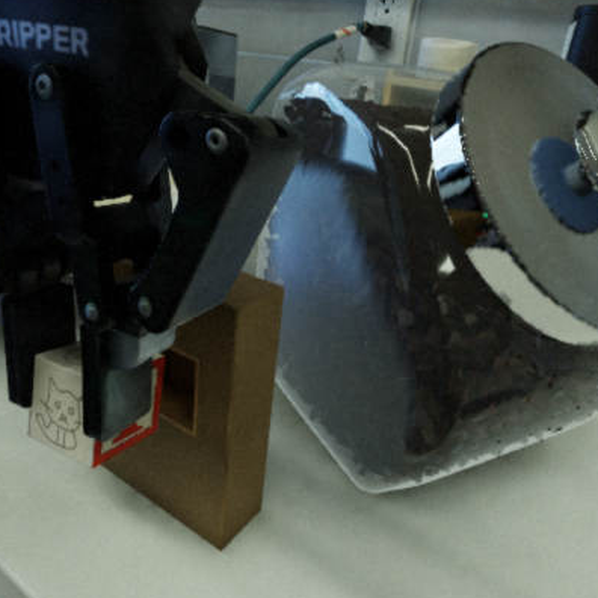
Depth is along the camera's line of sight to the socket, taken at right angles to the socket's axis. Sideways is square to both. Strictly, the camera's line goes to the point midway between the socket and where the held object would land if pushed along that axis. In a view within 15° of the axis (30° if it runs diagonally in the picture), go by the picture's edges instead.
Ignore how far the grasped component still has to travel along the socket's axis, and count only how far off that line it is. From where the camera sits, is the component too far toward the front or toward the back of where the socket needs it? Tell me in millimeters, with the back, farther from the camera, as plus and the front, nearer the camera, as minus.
+3 mm
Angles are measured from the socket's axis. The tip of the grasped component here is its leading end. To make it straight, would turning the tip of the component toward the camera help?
Yes
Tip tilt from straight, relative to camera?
11° away from the camera.
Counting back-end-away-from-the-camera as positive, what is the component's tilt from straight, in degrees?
-11 degrees
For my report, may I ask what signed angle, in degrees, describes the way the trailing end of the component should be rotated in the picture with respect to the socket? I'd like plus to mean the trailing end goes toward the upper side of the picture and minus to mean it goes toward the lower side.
-3°
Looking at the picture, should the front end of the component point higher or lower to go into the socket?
higher
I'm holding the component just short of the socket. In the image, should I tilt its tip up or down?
Up
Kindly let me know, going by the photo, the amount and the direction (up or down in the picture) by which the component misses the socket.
Up, 6 mm
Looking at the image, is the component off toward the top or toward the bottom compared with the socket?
It's off toward the top of the image.
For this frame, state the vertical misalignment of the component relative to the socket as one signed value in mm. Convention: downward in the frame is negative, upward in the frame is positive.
+6 mm
